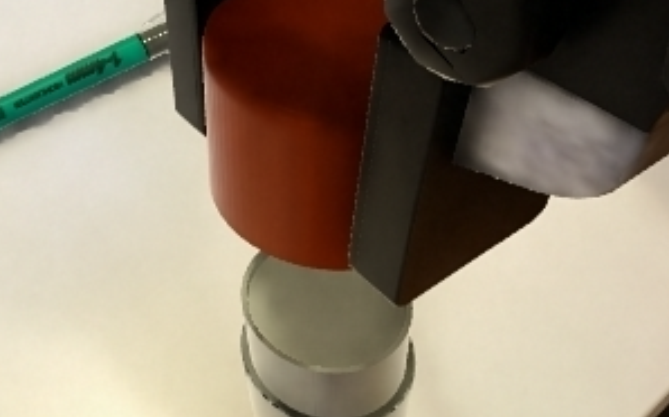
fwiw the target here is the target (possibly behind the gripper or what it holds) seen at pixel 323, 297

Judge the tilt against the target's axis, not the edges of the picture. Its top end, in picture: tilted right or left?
right
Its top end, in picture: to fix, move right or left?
left
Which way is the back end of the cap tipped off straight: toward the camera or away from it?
The back end is tipped away from the camera.
